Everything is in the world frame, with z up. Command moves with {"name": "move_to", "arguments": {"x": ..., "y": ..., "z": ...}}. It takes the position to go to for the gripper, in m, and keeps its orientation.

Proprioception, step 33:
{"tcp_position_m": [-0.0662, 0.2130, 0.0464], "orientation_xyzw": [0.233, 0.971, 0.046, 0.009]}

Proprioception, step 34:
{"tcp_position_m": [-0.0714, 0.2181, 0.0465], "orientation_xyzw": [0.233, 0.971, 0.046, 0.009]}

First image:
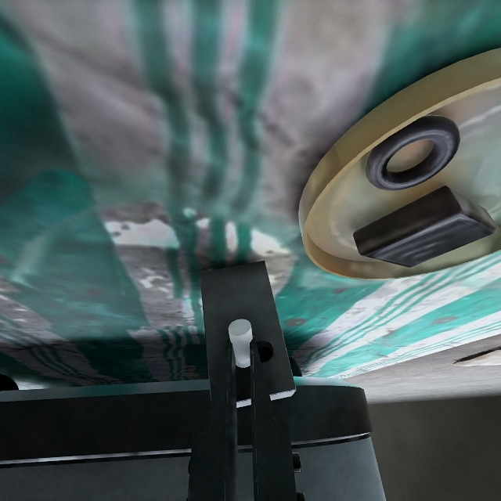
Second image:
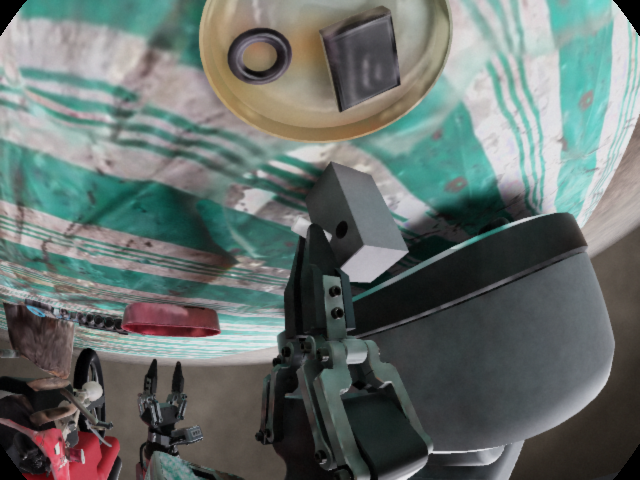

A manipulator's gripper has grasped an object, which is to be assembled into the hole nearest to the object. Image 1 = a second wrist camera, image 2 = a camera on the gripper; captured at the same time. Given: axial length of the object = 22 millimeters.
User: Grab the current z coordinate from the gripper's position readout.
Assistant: 0.0465

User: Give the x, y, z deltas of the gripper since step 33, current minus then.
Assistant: [-0.0052, 0.0051, 0.0001]
